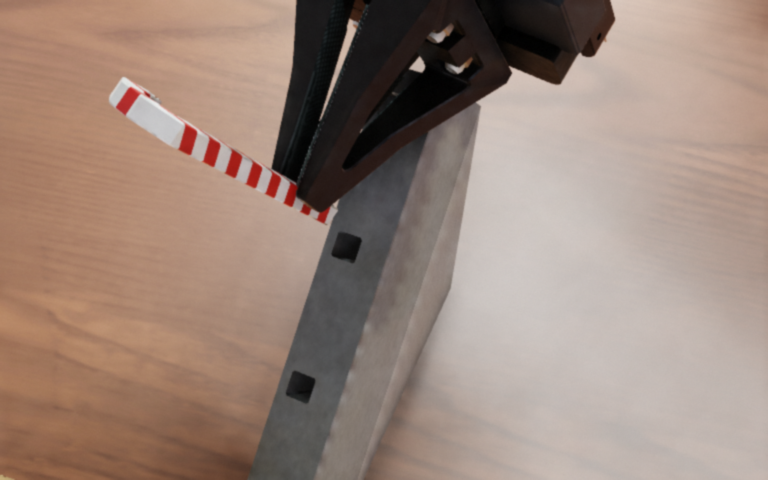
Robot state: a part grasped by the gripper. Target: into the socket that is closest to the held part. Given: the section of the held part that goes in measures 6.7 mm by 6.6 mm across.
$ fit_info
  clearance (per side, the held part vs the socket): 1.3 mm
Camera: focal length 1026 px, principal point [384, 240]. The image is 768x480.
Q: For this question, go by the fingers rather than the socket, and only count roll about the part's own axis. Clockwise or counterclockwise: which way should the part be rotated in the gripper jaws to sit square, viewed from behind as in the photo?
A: Counterclockwise

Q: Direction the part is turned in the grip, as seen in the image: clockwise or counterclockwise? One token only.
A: clockwise

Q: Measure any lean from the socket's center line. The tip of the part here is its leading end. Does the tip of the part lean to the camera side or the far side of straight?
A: It leans to the camera side, by 4°.

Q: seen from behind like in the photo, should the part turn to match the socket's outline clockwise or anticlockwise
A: anticlockwise

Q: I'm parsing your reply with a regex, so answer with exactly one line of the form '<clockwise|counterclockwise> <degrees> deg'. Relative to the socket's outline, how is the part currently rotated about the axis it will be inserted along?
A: clockwise 16 deg

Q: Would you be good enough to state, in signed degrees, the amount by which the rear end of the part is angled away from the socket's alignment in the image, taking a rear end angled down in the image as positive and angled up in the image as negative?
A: -7°

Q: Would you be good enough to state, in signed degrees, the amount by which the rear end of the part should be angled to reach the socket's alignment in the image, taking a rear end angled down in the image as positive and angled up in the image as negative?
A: +7°

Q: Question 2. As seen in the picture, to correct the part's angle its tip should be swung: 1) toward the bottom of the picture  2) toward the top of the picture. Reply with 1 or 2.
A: 2

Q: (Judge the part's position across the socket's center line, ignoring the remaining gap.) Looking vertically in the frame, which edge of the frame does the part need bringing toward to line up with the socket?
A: The bottom edge
